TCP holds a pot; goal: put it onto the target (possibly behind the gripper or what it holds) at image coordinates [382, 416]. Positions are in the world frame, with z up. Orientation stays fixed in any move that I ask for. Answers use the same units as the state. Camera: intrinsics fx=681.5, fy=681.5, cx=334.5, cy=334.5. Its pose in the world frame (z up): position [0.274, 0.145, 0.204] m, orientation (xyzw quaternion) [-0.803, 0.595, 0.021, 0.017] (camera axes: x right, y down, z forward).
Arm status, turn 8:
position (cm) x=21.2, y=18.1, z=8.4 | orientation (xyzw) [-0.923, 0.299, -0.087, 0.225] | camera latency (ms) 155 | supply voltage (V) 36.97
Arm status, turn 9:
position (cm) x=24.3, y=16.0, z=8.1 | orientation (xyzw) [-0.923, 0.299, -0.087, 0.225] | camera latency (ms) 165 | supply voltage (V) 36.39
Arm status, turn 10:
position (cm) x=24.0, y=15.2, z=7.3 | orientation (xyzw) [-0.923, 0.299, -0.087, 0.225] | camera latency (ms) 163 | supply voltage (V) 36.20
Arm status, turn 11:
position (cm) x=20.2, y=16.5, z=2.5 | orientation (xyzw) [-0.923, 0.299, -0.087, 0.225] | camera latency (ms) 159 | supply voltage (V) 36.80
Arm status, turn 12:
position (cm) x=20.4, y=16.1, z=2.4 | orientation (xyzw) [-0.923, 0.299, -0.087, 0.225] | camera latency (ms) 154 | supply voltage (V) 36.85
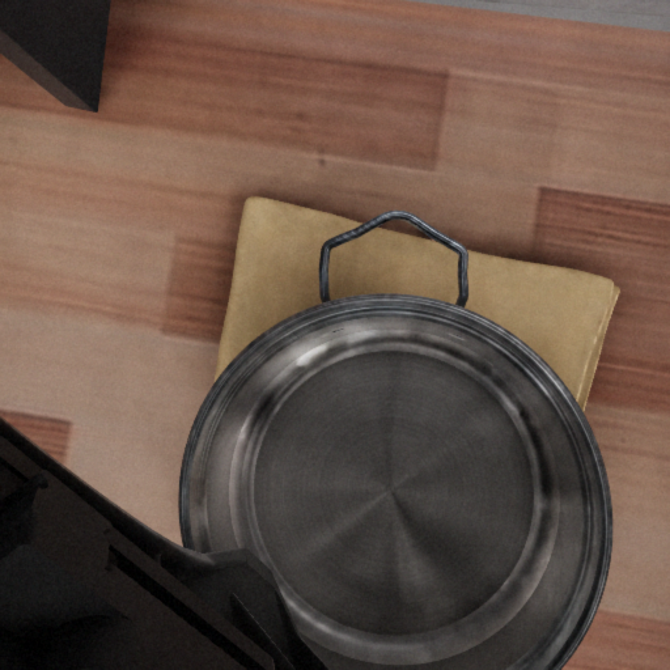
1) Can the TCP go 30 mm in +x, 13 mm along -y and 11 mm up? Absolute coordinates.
x=23.4, y=14.8, z=3.5
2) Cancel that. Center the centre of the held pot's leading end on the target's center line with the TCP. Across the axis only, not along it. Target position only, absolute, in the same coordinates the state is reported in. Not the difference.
x=22.1, y=16.8, z=2.4
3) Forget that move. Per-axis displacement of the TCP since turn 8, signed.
x=-0.8, y=-2.0, z=-6.0
